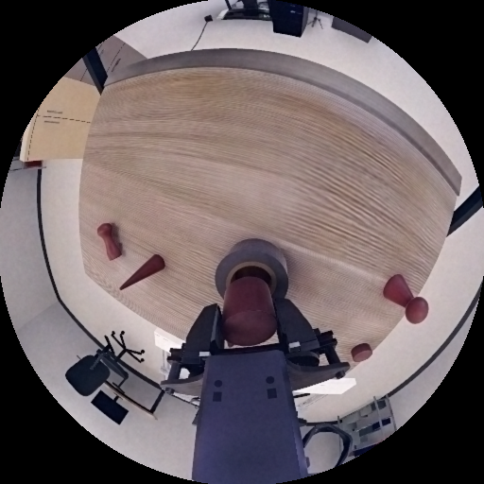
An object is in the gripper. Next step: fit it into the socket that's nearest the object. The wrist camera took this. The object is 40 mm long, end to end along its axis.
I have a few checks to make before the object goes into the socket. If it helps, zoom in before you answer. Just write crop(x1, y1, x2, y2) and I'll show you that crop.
crop(210, 220, 330, 340)
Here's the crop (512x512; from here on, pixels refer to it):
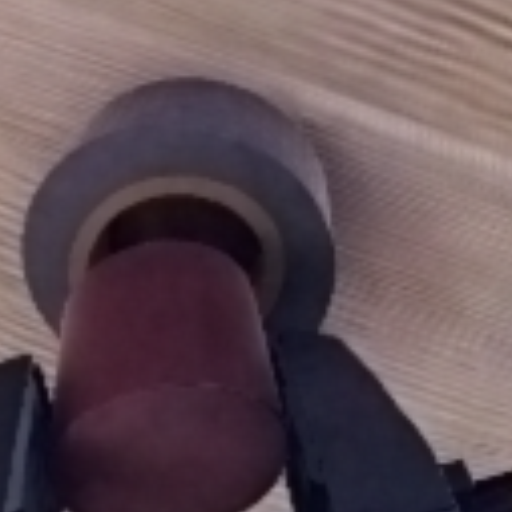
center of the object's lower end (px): (157, 320)
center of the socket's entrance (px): (173, 275)
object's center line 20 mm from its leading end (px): (161, 387)
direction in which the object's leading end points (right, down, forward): [-0.01, -0.34, 0.94]
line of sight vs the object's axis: 38 degrees
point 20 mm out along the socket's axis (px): (158, 328)
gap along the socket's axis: 15.0 mm
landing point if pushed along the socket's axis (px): (168, 282)
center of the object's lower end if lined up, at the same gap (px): (162, 314)
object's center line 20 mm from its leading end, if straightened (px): (139, 383)
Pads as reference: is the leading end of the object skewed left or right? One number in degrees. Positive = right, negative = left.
0
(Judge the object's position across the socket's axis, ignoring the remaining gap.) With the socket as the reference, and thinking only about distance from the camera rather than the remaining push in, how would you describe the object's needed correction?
Closer to the camera
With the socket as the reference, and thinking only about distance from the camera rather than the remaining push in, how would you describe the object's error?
Further from the camera than the target
